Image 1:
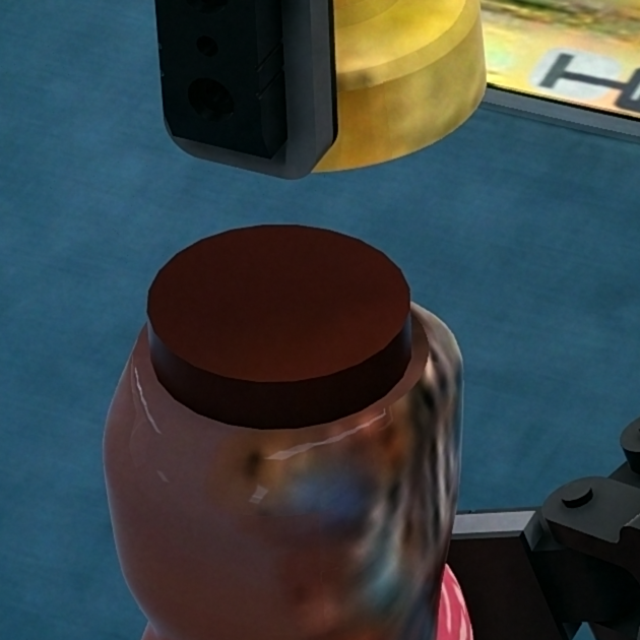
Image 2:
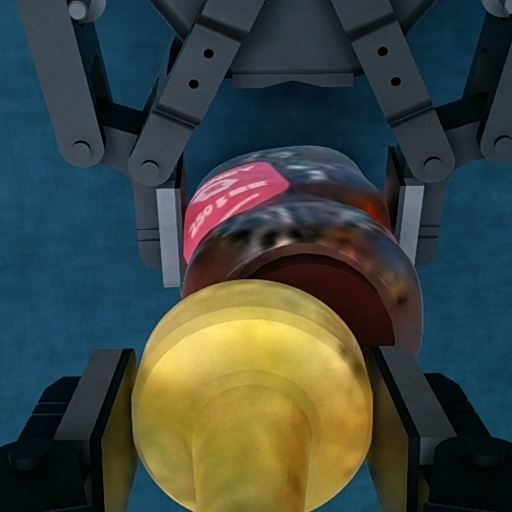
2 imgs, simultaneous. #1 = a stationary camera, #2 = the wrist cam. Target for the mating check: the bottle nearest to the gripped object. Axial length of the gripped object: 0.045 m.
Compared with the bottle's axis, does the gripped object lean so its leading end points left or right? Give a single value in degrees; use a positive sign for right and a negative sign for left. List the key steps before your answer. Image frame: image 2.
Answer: Leading end at (251, 384)
30 mm back along its center line: (252, 476)
If it were straight, that would be at (256, 464)
The difference has a component of 5.9 px left
At about 6.65 px/mm, that's 5.9 / 6.65 = 0.9 mm
Its rear end leans asin(0.9 / 30) = 2° that way, so its leading end points right
Answer: 2

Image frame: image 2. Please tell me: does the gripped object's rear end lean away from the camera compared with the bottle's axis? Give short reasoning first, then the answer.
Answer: Leading end at (251, 384)
30 mm back along its center line: (252, 476)
If it were straight, that would be at (256, 464)
The difference has a component of 11.3 px away from the camera
At about 6.12 px/mm, that's 11.3 / 6.12 = 1.8 mm
Its rear end leans asin(1.8 / 30) = 3° that way, so its leading end points toward the camera
Answer: yes

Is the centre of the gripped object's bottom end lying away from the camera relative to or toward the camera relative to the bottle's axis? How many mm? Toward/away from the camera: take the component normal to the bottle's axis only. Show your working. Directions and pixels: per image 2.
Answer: Image 2: leading end at (251, 384), bottle at (309, 346)
Image 1: leading end at (332, 94), bottle at (278, 299)
Let g be the gap along the axis, d the offset away from image 2's camera, and s the offset to the right in image 2
s ≈ -12.5 mm
In image 2 it looks 4.2 mm out along the axis: 0.36 g + 0.93 d + 0.08 s = 4.2
In image 1 it looks 27.5 mm out along the axis: 0.8 g + 0.2 d - 0.57 s = 27.5
Solving: g = 26.6 mm, d = -4.7 mm
Answer: toward, 4.7 mm
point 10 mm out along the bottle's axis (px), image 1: (275, 241)
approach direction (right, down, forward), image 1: [0.04, 0.78, 0.62]
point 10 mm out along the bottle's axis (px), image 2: (313, 364)
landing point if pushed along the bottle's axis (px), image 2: (248, 333)
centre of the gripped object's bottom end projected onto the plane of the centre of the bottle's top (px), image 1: (337, 253)
